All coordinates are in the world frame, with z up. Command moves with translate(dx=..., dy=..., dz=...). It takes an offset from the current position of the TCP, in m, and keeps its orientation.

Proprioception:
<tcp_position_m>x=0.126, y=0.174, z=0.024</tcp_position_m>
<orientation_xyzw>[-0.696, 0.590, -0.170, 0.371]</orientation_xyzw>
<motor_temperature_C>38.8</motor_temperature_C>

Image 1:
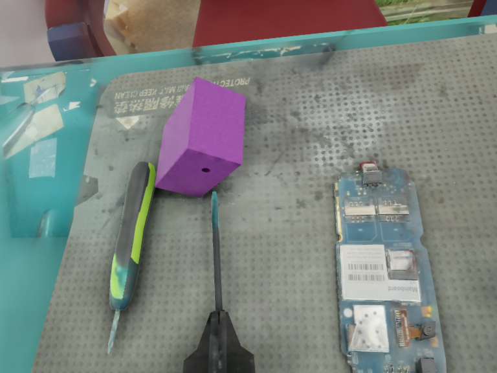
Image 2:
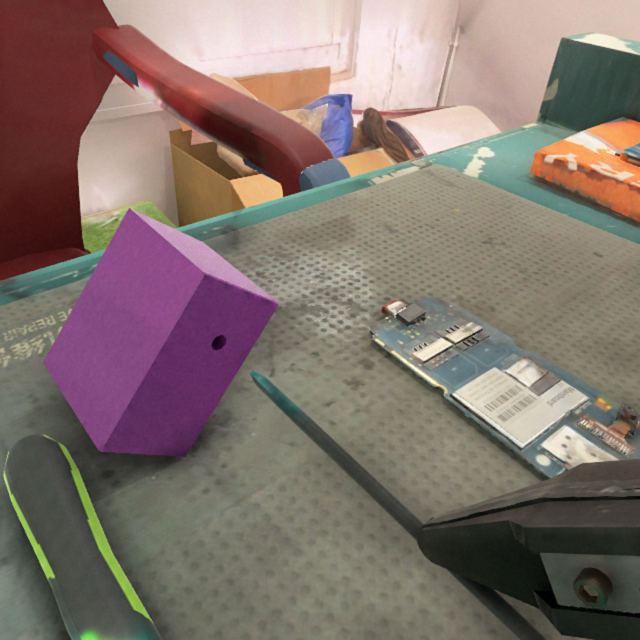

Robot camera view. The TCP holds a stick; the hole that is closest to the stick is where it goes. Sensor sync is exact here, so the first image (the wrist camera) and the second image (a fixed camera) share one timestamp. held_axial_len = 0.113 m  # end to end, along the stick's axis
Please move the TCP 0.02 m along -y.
translate(dx=0.000, dy=-0.020, dz=0.000)

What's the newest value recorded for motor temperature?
38.8 C
